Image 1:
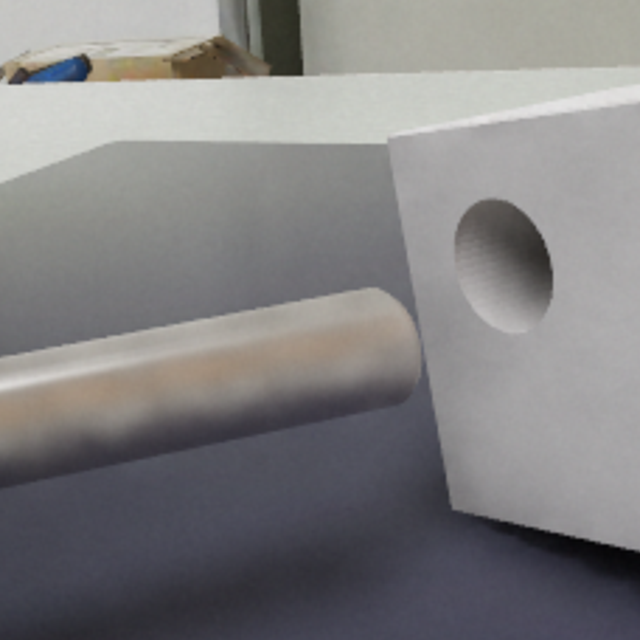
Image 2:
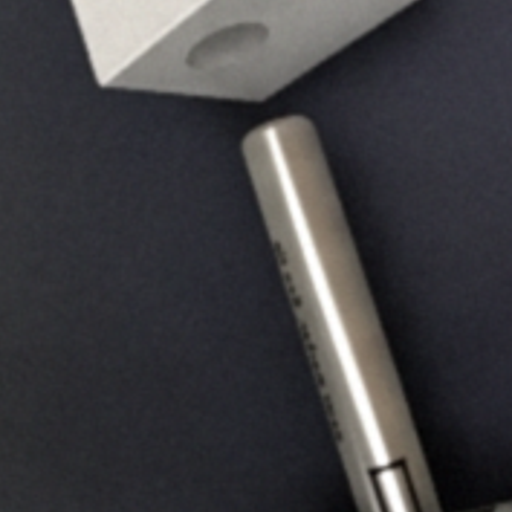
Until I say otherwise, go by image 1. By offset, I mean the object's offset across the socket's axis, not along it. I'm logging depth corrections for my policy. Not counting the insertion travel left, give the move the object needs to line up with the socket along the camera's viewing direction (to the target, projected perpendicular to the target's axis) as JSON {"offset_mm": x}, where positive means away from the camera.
{"offset_mm": -2}
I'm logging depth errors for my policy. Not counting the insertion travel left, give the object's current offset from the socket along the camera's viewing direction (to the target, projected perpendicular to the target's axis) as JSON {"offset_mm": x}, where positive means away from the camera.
{"offset_mm": 2}
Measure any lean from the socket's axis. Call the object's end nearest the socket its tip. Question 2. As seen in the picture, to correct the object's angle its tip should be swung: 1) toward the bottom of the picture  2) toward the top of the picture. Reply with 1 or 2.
2
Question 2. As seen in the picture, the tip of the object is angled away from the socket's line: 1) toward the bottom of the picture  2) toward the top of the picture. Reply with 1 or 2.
1
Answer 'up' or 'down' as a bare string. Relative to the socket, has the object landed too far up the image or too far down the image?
down
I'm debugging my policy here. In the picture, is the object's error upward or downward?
Downward
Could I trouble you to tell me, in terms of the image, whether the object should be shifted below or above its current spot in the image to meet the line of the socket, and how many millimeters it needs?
Above, 4 mm
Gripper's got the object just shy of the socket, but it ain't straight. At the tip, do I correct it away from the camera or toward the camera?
Away
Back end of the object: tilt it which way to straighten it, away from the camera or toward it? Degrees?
Toward the camera, 4°
